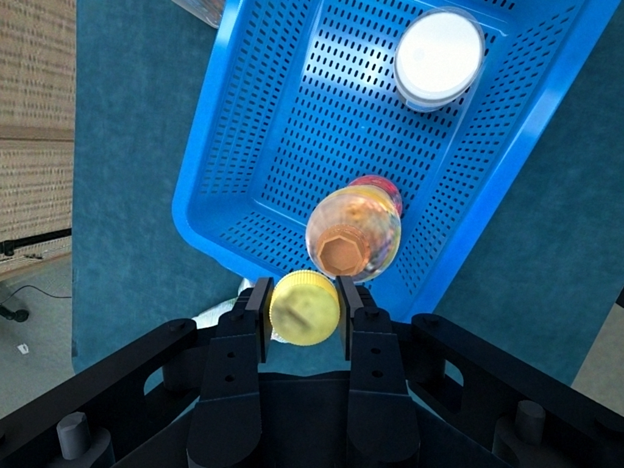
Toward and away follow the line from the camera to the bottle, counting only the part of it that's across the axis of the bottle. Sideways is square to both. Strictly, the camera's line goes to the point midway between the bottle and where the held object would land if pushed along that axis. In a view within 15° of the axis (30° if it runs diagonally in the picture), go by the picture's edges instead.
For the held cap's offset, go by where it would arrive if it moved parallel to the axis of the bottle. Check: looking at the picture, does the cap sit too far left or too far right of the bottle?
Too far left
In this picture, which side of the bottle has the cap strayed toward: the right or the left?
It has strayed toward the left.
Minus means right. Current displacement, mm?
3.7 mm
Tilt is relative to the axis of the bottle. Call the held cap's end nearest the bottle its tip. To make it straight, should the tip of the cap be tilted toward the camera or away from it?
The tip should be tilted 7° toward the camera.
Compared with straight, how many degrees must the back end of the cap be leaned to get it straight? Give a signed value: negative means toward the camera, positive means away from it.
+7°
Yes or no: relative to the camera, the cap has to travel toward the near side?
Yes
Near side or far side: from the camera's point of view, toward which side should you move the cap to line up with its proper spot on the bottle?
Near side
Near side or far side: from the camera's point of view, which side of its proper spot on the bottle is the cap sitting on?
Far side
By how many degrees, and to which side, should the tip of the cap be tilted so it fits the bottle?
14° to the right
